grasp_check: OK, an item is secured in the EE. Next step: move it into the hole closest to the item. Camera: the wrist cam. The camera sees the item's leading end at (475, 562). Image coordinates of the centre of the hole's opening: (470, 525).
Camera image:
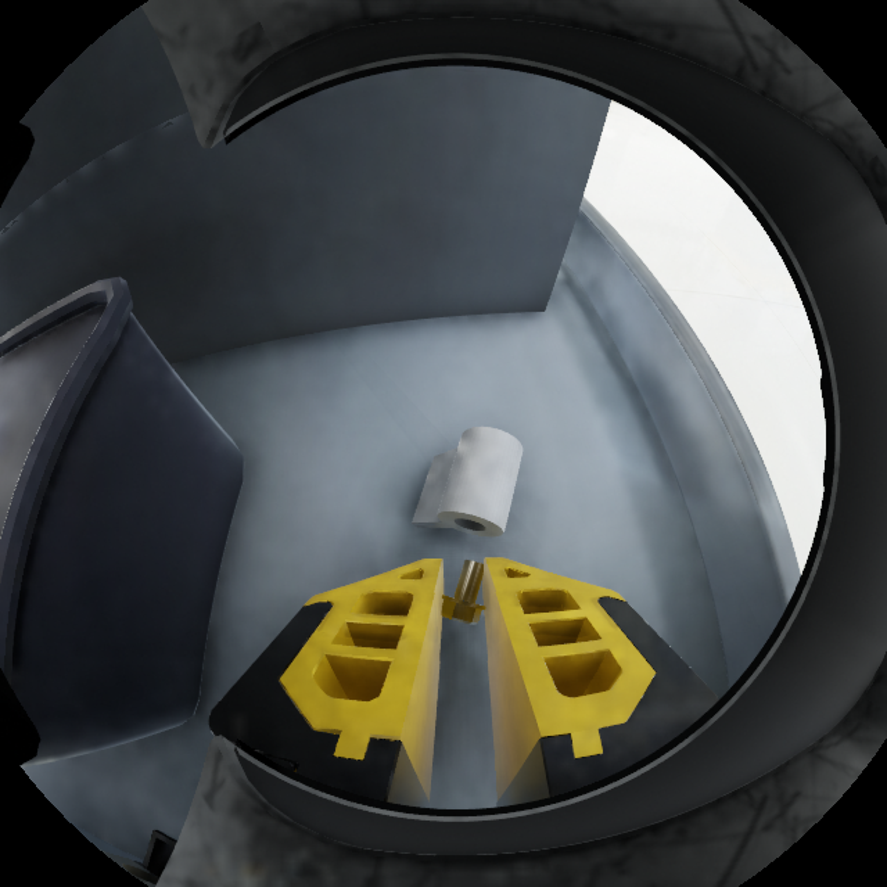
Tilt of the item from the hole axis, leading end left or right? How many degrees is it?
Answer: 0°

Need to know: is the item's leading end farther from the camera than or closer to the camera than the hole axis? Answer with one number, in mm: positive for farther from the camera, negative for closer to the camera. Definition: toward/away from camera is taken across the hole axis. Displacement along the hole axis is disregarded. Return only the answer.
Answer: -1.9

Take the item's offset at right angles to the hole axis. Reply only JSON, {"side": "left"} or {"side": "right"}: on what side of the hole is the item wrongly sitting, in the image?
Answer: {"side": "right"}

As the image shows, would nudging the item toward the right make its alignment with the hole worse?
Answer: Yes

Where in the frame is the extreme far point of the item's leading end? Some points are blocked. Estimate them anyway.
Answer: (474, 563)

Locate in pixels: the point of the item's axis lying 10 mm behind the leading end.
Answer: (465, 597)

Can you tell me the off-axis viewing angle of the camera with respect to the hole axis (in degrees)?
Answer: 74

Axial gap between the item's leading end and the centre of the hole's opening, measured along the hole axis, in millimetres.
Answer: 10.6 mm

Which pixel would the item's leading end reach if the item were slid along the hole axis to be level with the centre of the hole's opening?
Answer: (484, 527)

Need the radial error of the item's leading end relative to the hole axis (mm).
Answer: 4.7
